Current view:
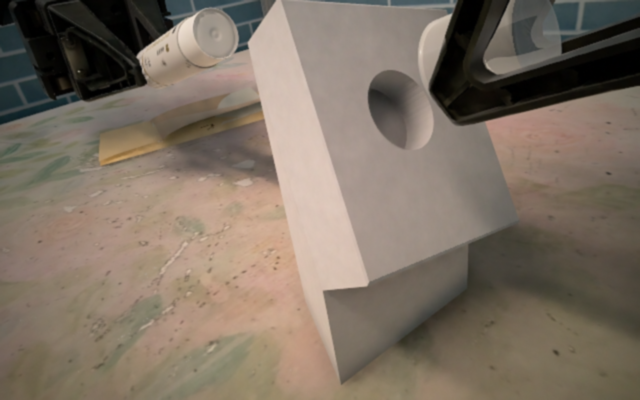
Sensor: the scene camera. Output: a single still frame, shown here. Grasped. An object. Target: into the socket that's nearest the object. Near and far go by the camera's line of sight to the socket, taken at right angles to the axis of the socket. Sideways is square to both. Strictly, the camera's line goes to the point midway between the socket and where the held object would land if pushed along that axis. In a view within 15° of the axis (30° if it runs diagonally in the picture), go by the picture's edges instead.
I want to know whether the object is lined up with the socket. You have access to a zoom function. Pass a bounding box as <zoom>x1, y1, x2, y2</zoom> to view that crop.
<zoom>310, 0, 580, 270</zoom>
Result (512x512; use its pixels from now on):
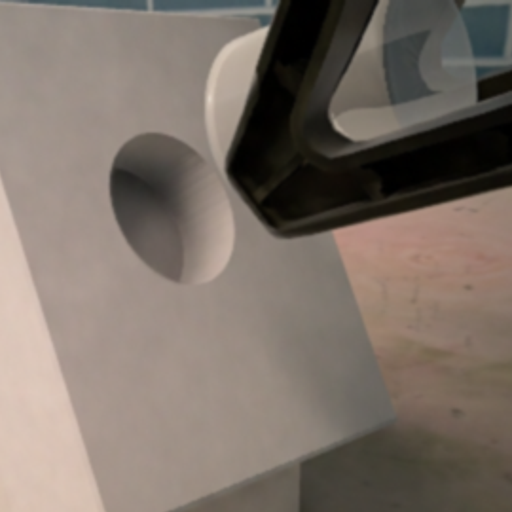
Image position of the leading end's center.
x=260, y=125
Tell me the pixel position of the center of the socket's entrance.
x=174, y=207
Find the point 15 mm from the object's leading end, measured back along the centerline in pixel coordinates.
x=354, y=96
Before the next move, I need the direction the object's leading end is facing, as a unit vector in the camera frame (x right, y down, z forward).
[-0.60, 0.01, 0.80]
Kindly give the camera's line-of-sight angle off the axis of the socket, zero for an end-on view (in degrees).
48.7
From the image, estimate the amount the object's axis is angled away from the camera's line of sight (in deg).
55.6
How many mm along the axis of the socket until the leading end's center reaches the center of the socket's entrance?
24 mm
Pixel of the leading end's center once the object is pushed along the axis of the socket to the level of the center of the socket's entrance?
x=154, y=194
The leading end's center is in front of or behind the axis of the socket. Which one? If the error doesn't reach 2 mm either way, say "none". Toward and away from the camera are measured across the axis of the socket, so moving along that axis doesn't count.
In front
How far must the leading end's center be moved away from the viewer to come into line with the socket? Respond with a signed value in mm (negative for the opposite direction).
+3
